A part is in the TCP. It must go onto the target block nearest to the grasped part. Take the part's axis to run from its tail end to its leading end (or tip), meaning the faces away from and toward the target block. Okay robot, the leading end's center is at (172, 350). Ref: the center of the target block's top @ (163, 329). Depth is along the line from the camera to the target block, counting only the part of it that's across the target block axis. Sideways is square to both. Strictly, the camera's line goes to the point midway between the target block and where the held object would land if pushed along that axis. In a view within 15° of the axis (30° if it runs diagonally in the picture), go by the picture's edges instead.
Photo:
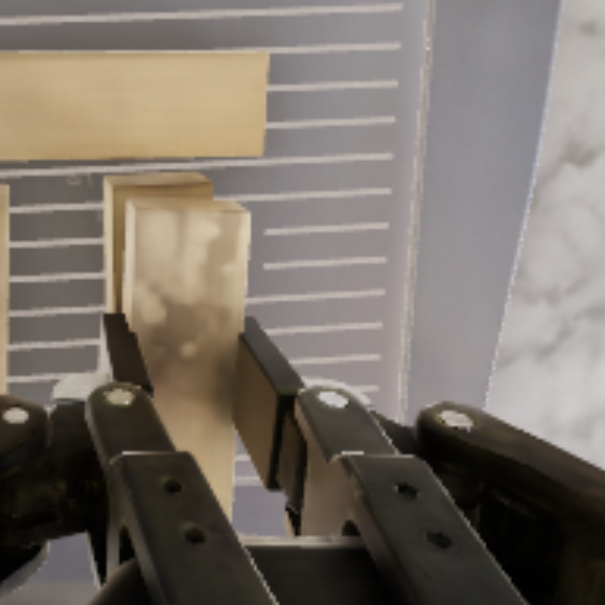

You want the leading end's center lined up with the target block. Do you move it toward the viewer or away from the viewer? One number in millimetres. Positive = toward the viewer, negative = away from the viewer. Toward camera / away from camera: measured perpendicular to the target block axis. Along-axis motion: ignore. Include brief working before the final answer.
Leading end at (172, 350), target block at (163, 329)
Gap along the axis ≈ 6.4 mm
Pushed straight on, it lands at (166, 338)
Its miss has a component of 8.9 px away from the viewer
Scale that way ≈ 3.65 px/mm
Offset = 8.9 / 3.65 = 2.4 mm
=> 2.4
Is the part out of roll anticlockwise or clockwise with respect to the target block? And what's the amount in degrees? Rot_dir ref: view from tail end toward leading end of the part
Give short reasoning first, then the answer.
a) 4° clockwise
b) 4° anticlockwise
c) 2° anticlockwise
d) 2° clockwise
Across its leading end, its midline runs from (120, 349) to (223, 350)
Matched to the target block, that would run from (120, 352) to (223, 347)
So it's rolled about 4° clockwise
=> a
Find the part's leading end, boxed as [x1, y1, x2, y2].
[114, 197, 232, 493]
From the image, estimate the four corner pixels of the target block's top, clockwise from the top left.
(110, 185), (215, 180), (212, 461), (115, 468)
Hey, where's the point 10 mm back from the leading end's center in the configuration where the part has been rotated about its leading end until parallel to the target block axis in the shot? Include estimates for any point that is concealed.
(182, 369)
